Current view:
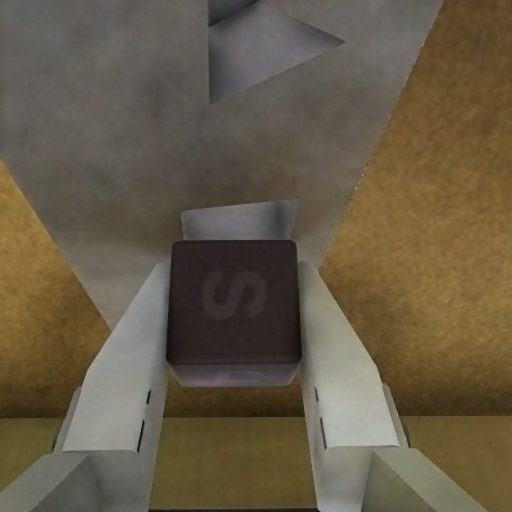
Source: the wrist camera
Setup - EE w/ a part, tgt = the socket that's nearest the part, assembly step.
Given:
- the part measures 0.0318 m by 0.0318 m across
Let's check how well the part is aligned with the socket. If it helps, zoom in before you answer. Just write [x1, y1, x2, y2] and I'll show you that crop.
[80, 120, 390, 430]
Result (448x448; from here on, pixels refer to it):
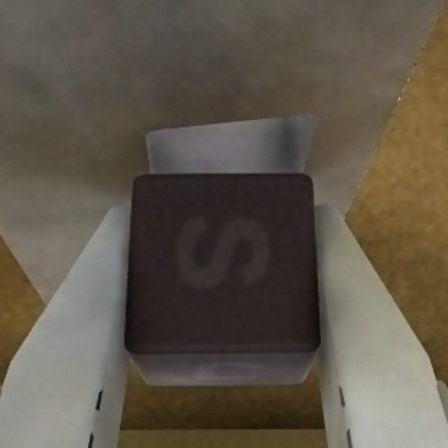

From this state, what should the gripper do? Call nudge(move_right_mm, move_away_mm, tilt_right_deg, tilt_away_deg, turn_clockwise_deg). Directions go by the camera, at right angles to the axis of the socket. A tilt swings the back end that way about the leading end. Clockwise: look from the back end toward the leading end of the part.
nudge(2.4, 5.0, 8, 1, 3)
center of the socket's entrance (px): (230, 161)
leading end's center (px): (224, 204)
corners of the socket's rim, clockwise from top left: (144, 131), (320, 113), (298, 186), (153, 202)
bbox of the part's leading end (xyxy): [132, 168, 313, 234]
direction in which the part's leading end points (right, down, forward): [-0.01, -0.91, 0.40]
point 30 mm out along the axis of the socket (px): (252, 302)
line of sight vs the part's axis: 66.8 degrees

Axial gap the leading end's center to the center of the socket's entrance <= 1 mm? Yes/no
no
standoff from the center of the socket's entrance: 11.4 mm
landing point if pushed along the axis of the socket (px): (216, 152)
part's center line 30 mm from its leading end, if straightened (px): (248, 359)
